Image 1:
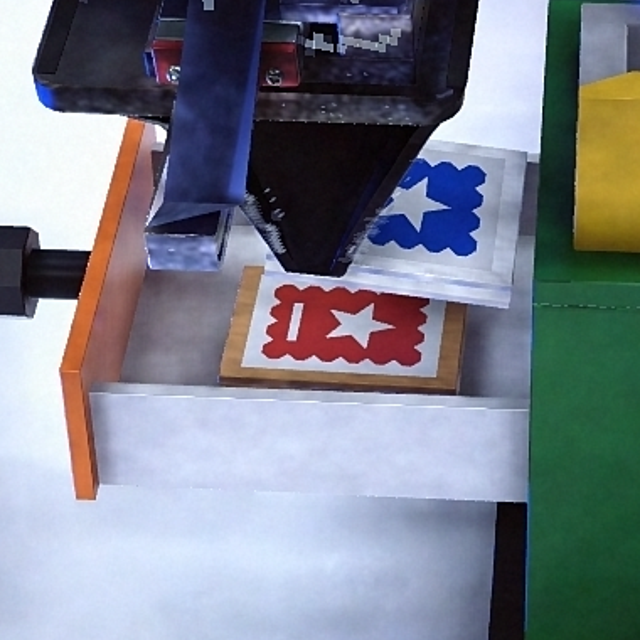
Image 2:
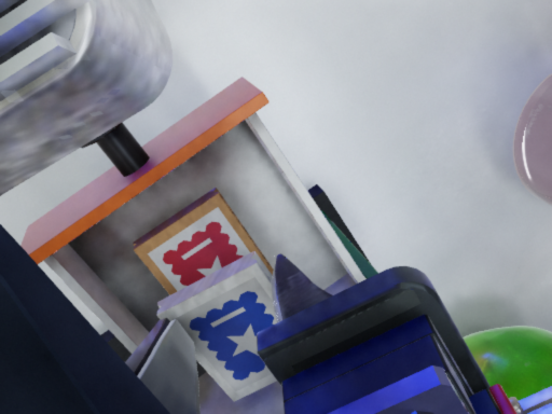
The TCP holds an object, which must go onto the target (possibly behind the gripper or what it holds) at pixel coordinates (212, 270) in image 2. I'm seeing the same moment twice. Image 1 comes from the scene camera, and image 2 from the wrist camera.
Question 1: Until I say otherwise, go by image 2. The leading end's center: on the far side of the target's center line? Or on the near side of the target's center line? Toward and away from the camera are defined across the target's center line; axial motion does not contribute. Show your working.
Image 2: leading end at (242, 323), target at (212, 270)
Image 1: leading end at (397, 224), target at (346, 325)
Let g be the gap along the axis, d the offset away from image 2's camera, and s the offset to the right in image 2
s ≈ 3.6 mm
In image 2 it looks 17.5 mm out along the axis: 0.45 g + 0.89 d - 0.02 s = 17.5
In image 1 it looks 17.0 mm out along the axis: 0.77 g - 0.26 d + 0.58 s = 17.0
Solving: g = 22.2 mm, d = 8.5 mm
Answer: Far side
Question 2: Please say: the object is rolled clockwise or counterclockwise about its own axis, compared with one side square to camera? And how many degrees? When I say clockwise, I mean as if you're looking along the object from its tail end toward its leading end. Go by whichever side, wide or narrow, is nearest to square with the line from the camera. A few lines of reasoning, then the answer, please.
Across its leading end, its midline runs from (197, 347) to (289, 299)
Square to the camera, that would run from (189, 331) to (296, 316)
So it's rolled about 25° counterclockwise
Answer: 25° counterclockwise
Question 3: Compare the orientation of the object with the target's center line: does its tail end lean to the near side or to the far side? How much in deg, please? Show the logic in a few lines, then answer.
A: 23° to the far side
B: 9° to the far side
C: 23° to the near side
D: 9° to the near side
If it were straight, the object would be seen about 32° from end-on
It's seen about 41° from end-on
Its tail end leans 41 - 32 = 9° to the far side, so its leading end points to the near side
Answer: B
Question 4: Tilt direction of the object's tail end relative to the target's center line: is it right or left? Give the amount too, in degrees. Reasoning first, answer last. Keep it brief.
Leading end at (242, 323)
10 mm back along its center line: (245, 347)
If it were straight, that would be at (249, 342)
The difference has a component of 5.4 px left
At about 3.63 px/mm, that's 5.4 / 3.63 = 1.5 mm
Its tail end leans asin(1.5 / 10) = 9° that way, so its leading end points right
Answer: 9° left
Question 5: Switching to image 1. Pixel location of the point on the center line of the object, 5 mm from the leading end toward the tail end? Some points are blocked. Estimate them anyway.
(399, 205)
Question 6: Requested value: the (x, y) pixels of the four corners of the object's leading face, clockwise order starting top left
(290, 143), (524, 174), (508, 309), (264, 277)
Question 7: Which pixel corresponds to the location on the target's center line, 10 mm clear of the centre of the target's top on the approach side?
(344, 281)
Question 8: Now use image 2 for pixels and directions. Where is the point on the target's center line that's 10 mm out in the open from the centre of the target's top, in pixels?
(216, 284)
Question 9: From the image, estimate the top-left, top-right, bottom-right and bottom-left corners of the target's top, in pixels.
(131, 249), (218, 192), (285, 290), (205, 342)
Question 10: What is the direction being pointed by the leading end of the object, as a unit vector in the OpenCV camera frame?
[-0.13, -0.50, 0.85]
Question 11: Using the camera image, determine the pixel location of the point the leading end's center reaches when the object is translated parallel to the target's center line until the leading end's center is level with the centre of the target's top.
(230, 289)
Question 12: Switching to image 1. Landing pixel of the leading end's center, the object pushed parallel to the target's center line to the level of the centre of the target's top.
(398, 324)
